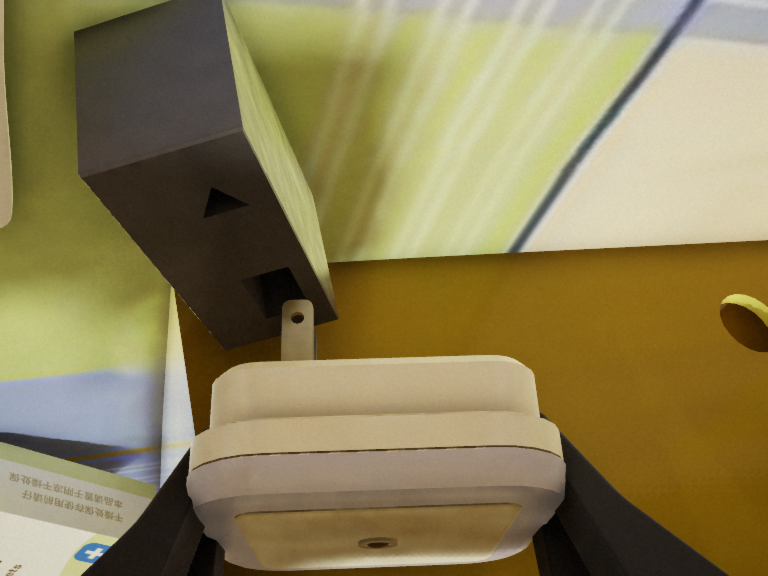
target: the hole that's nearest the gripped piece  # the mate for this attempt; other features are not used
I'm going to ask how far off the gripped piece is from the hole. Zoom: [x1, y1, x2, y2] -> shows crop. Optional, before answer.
[130, 190, 480, 540]
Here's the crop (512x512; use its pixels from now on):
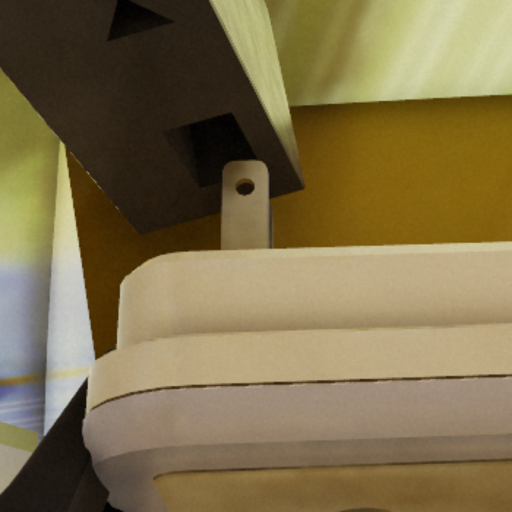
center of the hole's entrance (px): [214, 151]
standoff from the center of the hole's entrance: 4.2 mm
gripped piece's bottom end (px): [248, 182]
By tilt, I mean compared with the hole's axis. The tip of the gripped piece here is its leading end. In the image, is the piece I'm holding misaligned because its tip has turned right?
Yes
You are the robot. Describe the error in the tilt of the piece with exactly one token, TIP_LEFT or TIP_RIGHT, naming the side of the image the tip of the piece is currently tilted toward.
TIP_RIGHT
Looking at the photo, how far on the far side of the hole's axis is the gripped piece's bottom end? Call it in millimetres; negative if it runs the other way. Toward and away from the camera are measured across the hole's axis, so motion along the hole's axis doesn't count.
3.4
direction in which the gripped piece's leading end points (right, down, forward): [-0.04, -0.88, 0.48]
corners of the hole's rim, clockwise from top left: [161, 131], [231, 112], [263, 170], [199, 188]
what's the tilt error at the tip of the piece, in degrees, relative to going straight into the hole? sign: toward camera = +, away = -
+2°
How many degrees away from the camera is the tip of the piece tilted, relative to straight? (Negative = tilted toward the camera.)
-2°
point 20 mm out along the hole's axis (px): [235, 273]
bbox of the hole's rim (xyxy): [161, 112, 263, 188]
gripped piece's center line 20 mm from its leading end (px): [247, 310]
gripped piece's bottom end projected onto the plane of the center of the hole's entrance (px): [244, 158]
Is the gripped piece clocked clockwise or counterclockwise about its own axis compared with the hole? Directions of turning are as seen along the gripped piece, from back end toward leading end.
clockwise
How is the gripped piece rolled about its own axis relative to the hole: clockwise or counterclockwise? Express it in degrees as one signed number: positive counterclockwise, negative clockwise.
-11
